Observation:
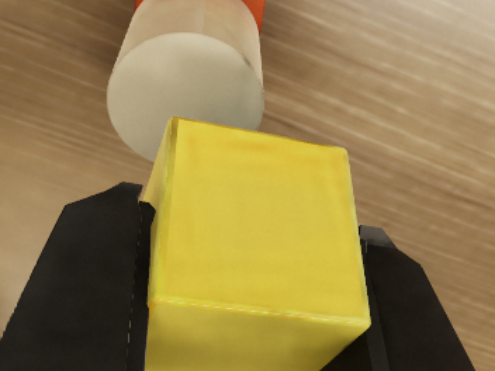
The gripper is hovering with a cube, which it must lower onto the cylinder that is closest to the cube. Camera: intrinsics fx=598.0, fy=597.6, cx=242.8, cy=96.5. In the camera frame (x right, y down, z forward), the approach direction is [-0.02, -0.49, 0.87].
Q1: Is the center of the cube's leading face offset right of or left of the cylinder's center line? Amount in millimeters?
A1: 9.8 mm right
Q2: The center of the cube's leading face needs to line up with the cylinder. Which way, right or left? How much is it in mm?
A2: 9.8 mm left
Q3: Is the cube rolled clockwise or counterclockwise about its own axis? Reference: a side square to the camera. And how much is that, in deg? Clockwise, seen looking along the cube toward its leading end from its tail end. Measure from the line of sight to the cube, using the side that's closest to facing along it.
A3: 16 degrees clockwise
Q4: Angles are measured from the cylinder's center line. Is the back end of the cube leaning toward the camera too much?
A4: No
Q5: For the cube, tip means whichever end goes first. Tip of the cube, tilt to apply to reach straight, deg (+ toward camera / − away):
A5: -18°
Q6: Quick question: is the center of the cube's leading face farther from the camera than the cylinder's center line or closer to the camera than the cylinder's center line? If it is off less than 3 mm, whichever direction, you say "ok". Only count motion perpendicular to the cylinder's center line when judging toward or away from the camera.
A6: farther
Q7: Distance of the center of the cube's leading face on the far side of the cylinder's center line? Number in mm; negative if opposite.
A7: 6.3
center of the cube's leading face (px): (236, 181)
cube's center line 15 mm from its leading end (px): (236, 261)
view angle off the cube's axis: 55 degrees
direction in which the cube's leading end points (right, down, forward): [0.00, -0.74, 0.68]
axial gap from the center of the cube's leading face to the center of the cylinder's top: 14.3 mm
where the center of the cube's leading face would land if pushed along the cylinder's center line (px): (235, 136)
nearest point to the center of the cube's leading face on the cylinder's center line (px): (180, 148)
